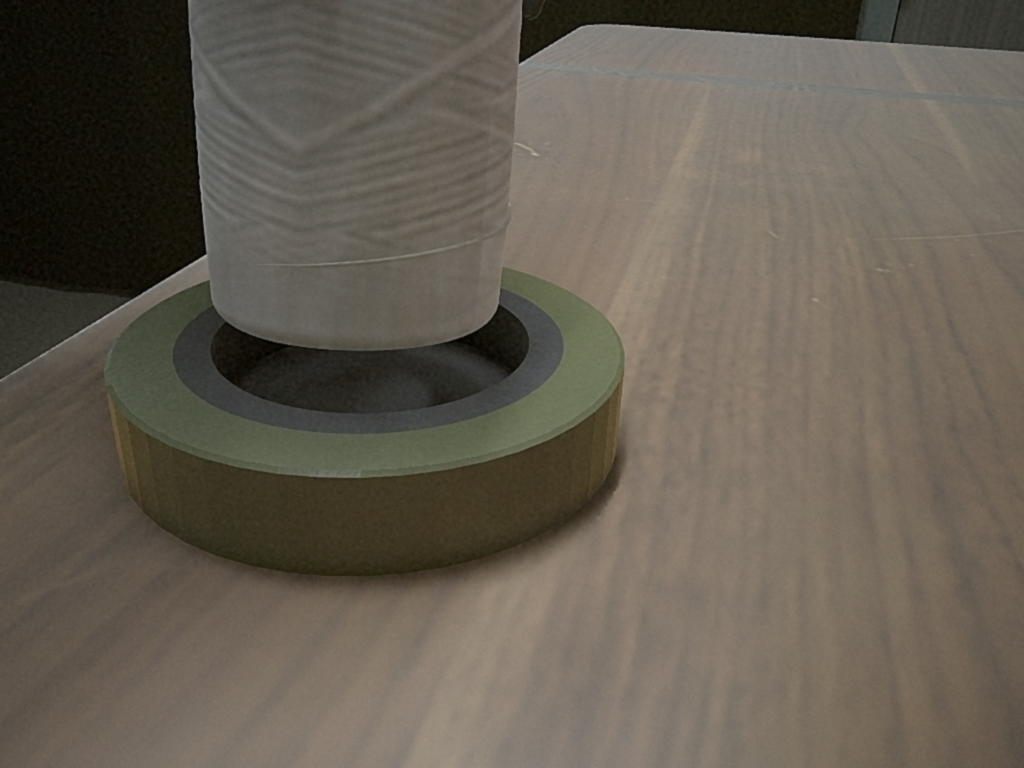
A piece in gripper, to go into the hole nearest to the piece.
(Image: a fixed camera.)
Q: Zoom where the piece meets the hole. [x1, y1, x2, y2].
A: [150, 0, 750, 600]
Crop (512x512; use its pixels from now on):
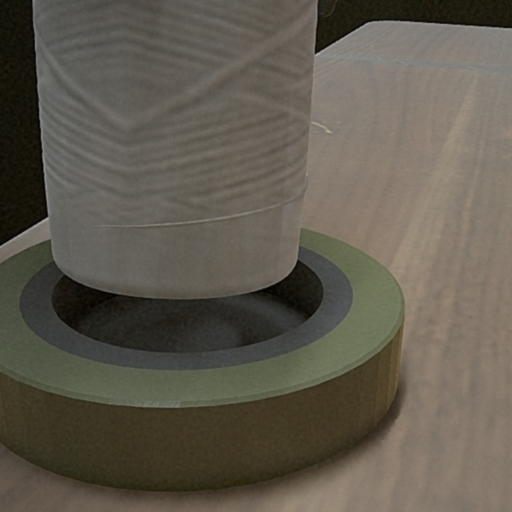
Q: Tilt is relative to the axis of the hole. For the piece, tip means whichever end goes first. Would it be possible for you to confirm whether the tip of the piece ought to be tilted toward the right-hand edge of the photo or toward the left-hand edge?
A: It ought to be tilted toward the right-hand edge.
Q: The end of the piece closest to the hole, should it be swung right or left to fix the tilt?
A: It should be swung right.
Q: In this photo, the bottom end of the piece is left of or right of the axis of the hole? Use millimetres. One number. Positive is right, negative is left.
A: -2.4
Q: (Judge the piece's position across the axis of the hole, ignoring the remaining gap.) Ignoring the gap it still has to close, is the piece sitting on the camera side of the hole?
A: No
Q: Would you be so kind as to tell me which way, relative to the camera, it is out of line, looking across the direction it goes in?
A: Away from the camera
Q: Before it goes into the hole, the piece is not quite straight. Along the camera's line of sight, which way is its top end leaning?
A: Away from the camera
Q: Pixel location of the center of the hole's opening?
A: (190, 287)
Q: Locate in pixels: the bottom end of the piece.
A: (178, 267)
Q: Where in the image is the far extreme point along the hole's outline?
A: (187, 238)
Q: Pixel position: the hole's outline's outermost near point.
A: (194, 352)
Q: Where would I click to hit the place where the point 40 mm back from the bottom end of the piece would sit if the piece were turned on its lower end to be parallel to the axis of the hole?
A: (168, 65)
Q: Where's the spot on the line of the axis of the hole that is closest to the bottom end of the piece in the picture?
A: (189, 269)
